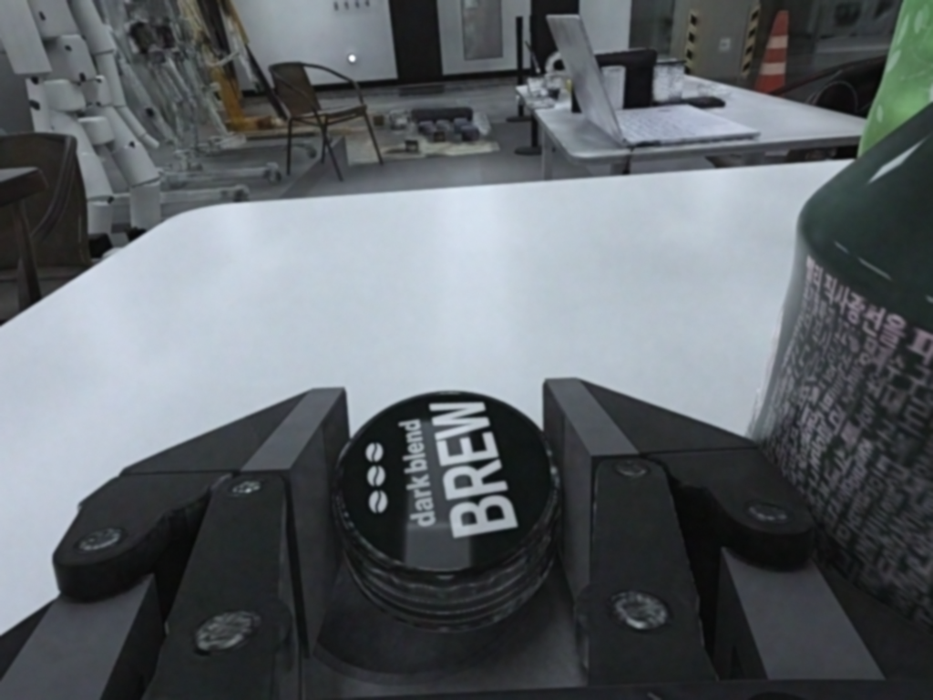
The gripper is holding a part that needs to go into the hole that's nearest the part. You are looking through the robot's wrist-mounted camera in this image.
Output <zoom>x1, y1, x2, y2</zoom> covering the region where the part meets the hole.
<zoom>120, 150, 670, 700</zoom>
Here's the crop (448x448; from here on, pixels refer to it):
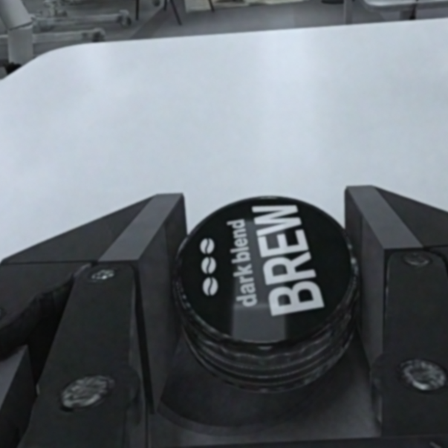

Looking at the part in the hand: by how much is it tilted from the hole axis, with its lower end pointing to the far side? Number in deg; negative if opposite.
+13

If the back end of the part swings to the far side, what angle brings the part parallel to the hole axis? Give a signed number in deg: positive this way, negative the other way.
+13

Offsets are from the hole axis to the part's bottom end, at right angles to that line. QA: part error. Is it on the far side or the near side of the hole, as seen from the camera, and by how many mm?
Near side, 1.6 mm

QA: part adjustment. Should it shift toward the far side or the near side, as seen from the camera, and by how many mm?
Far side, 1.6 mm

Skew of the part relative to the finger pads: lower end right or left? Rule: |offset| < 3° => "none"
none
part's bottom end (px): [269, 307]
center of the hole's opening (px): [240, 332]
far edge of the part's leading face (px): [258, 240]
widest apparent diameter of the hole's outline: 196 px
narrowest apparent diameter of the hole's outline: 155 px
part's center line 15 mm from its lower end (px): [266, 267]
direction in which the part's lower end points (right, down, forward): [0.03, 0.74, 0.67]
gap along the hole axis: 8.2 mm
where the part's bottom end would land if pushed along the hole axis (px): [272, 332]
